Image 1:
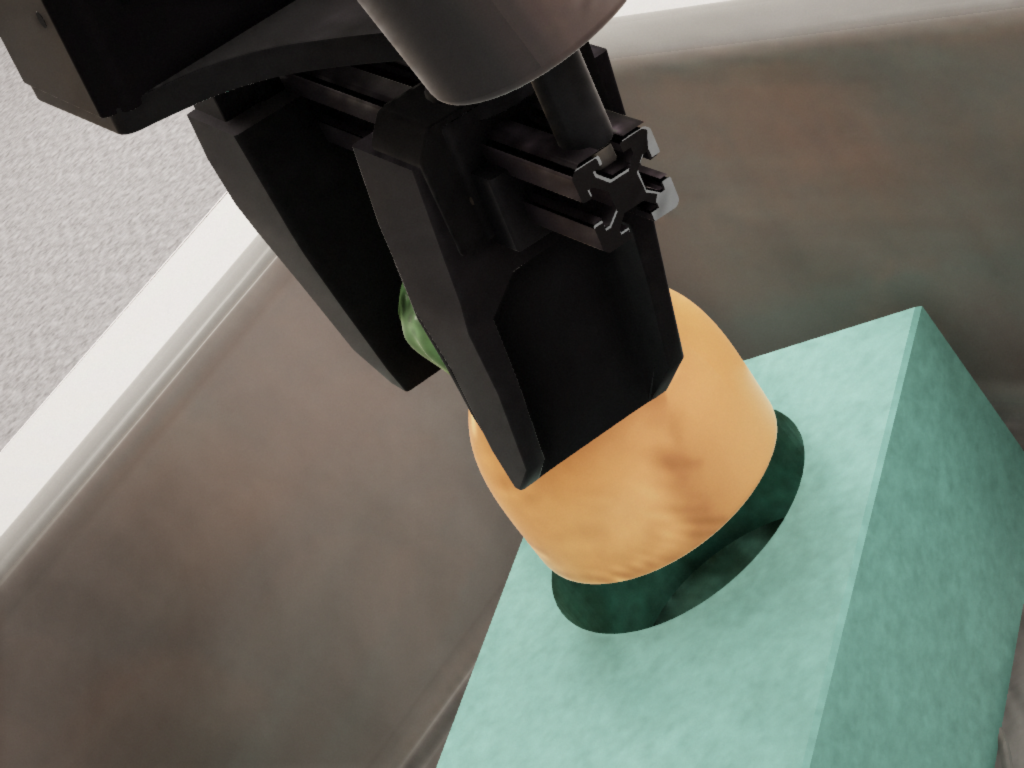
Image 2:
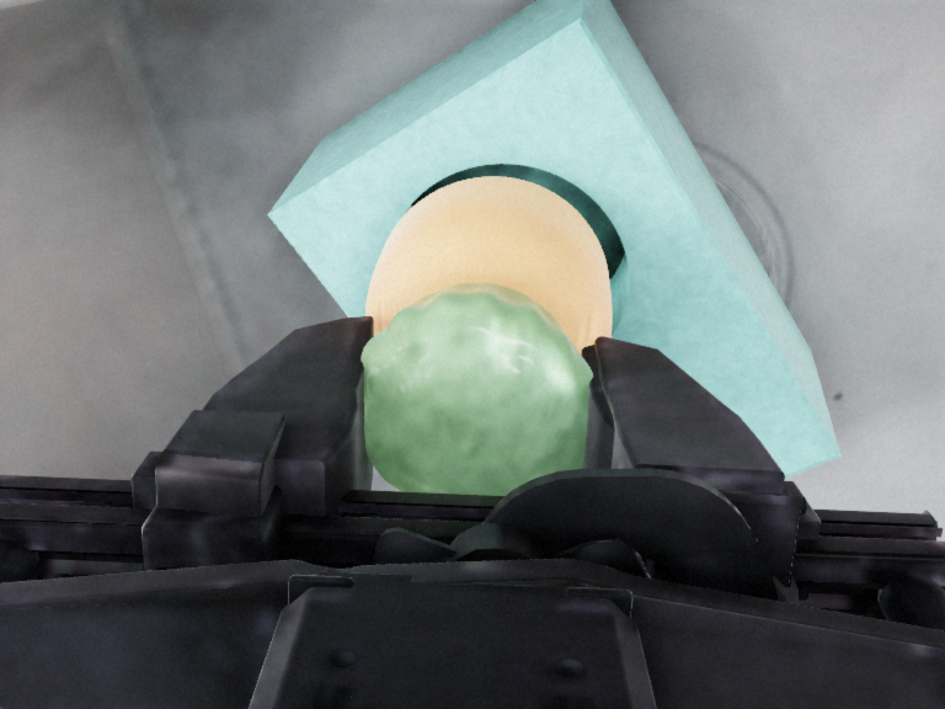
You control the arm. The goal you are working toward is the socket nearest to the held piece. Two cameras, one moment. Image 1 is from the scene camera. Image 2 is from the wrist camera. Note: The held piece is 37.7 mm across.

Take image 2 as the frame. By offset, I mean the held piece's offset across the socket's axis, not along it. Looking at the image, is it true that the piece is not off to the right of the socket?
Yes
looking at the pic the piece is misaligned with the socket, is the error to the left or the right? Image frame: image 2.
to the left
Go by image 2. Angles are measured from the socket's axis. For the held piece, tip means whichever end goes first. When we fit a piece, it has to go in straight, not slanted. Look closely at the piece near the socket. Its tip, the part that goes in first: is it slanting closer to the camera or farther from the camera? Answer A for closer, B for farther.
B
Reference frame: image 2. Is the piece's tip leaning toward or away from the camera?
It's leaning away from the camera.
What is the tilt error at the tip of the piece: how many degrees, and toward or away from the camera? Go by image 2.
3.4° away from the camera
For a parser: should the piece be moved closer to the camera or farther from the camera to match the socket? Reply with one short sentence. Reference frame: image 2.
It should be moved farther from the camera.
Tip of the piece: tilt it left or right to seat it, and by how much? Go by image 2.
Right by 1.7°
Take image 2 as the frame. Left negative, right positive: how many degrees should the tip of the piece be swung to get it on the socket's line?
1.7°
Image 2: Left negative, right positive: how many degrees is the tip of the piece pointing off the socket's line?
-1.7°
